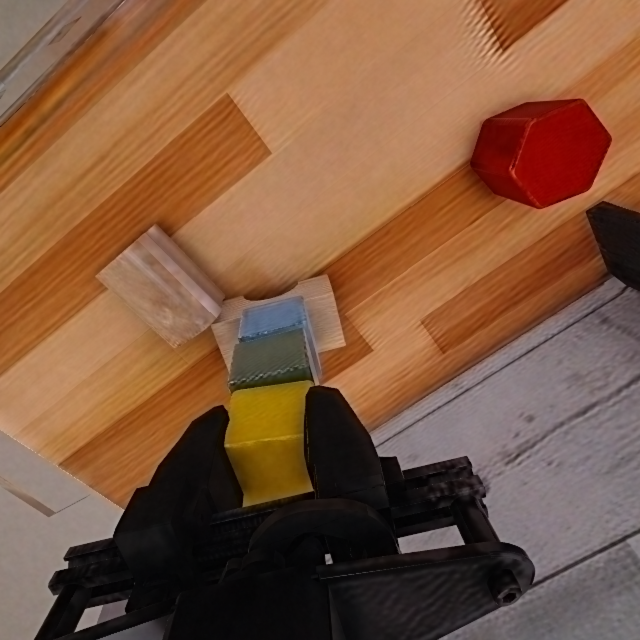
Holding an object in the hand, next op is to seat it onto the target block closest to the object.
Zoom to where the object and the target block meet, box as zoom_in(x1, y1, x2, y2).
zoom_in(150, 290, 360, 500)
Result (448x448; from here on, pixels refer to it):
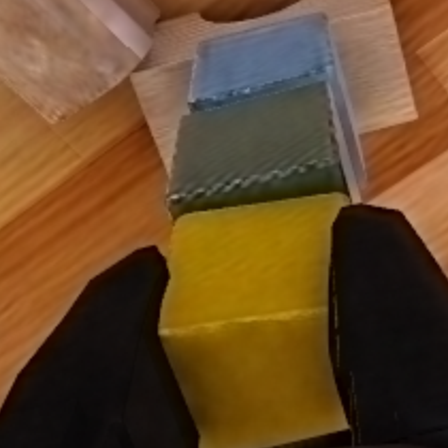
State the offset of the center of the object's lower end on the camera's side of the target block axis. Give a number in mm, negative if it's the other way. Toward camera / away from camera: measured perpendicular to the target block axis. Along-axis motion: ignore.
-3.7
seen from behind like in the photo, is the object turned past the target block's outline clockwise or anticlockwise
clockwise
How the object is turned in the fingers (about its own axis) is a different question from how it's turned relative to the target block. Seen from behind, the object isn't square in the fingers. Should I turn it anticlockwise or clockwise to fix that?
anticlockwise
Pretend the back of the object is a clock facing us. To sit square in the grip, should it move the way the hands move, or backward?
It should move backward, 6°.
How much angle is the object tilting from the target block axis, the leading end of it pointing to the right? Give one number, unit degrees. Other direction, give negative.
1
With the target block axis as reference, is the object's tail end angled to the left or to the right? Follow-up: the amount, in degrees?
Left, 1°
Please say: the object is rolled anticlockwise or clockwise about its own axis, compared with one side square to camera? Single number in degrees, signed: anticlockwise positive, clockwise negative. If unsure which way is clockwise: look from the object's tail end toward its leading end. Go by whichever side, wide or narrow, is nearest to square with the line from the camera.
10
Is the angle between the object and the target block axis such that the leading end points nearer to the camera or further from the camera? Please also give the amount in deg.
Further, 1°
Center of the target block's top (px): (275, 249)
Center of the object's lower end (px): (275, 272)
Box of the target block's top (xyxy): [161, 156, 380, 335]
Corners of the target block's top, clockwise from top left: (161, 201), (340, 156), (380, 294), (215, 335)
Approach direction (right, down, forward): [-0.10, -0.43, 0.90]
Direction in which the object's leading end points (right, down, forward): [-0.07, -0.42, 0.91]
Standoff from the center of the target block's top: 1.2 mm
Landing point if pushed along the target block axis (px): (275, 267)
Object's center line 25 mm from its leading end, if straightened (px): (277, 381)
